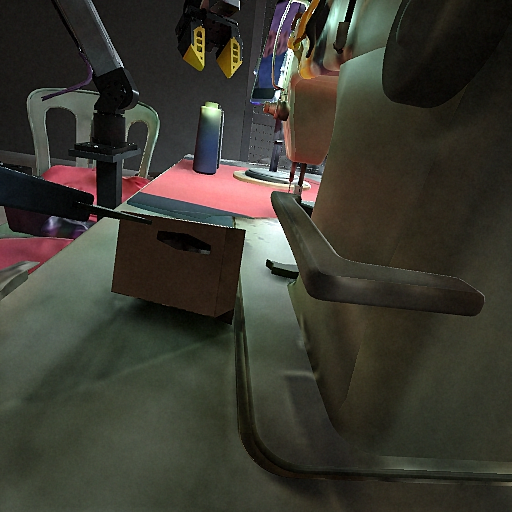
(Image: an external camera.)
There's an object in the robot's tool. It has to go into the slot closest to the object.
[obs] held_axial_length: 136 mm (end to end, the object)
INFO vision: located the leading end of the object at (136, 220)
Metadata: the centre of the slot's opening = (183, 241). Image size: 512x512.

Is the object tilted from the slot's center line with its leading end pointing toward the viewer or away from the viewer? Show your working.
If it were straight, the object would be seen about 38° from end-on
It's seen about 43° from end-on
Its rear end leans 43 - 38 = 5° away from the viewer, so its leading end points toward the viewer
Final answer: toward
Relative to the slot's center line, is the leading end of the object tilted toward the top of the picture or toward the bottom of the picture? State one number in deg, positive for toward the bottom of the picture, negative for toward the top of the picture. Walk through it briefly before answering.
Leading end at (136, 220)
30 mm back along its center line: (56, 201)
If it were straight, that would be at (62, 211)
The difference has a component of 10.7 px toward the top of the picture
At about 3.75 px/mm, that's 10.7 / 3.75 = 2.9 mm
Its rear end leans asin(2.9 / 30) = 6° that way, so its leading end points toward the bottom of the picture
Final answer: 6
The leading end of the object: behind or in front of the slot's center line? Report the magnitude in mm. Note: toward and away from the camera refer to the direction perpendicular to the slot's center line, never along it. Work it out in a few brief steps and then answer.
Leading end at (136, 220), slot at (183, 241)
Gap along the axis ≈ 30.4 mm
Pushed straight in, it lands at (181, 225)
Its miss has a component of 2.7 px away from the viewer
Scale that way ≈ 1.99 px/mm
Offset = 2.7 / 1.99 = 1.4 mm
Final answer: behind, 1.4 mm
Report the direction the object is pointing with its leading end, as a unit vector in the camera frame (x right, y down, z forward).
[0.37, 0.07, 0.93]
